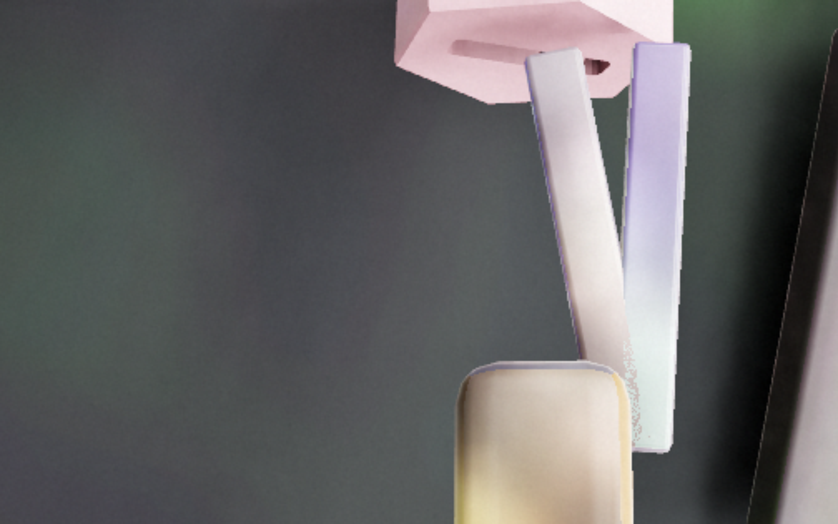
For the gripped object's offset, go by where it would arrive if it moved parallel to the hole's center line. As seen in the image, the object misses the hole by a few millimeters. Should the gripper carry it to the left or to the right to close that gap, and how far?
To the left, 8.4 mm

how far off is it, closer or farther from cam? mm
closer, 10.9 mm

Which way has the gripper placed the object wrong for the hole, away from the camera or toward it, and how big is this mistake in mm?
Toward the camera, 10.9 mm.

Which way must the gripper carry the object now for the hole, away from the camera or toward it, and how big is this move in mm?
Away from the camera, 10.9 mm.

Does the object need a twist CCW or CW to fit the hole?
It needs a 21.4° twist CW.

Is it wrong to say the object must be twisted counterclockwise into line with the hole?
Yes

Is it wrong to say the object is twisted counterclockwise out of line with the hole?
No
